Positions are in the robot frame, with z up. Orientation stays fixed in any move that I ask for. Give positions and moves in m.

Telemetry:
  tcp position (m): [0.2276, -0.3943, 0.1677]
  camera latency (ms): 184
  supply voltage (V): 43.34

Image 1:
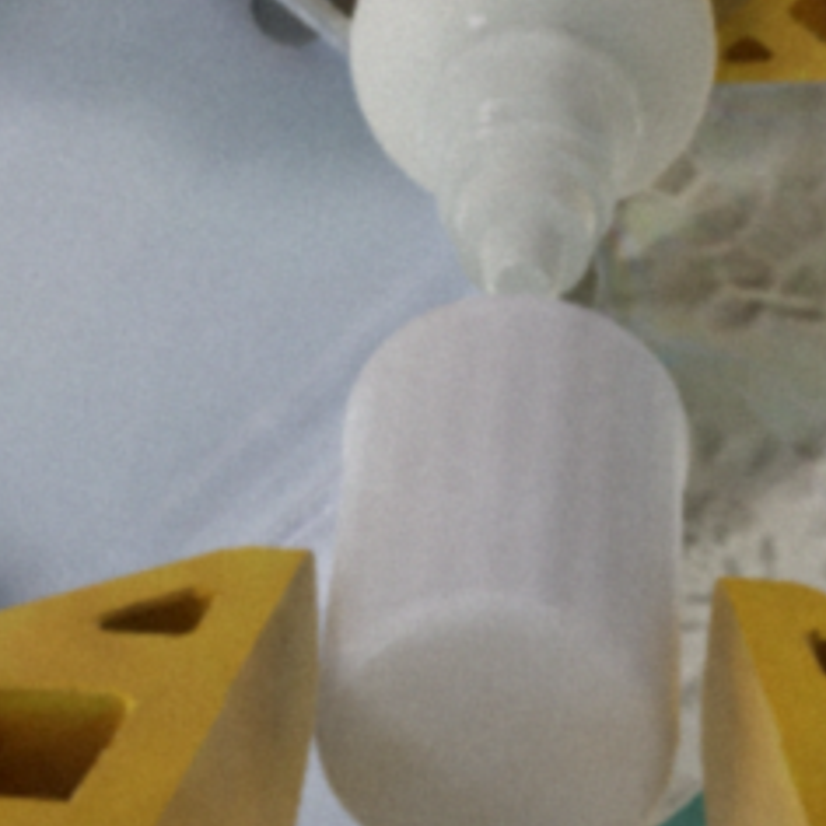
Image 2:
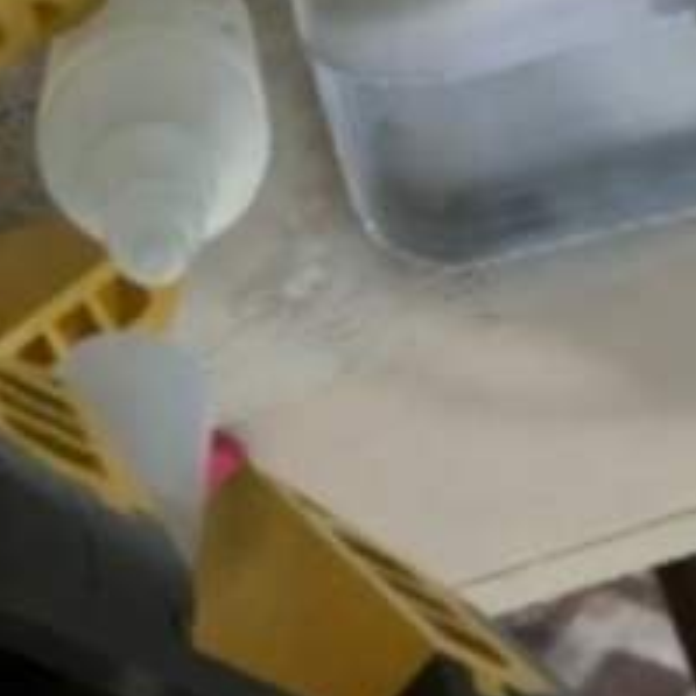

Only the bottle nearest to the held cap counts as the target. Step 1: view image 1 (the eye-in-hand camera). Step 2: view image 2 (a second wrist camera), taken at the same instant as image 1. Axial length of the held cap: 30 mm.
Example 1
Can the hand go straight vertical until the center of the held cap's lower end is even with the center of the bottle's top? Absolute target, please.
[0.2276, -0.3943, 0.1376]

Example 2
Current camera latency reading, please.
184 ms
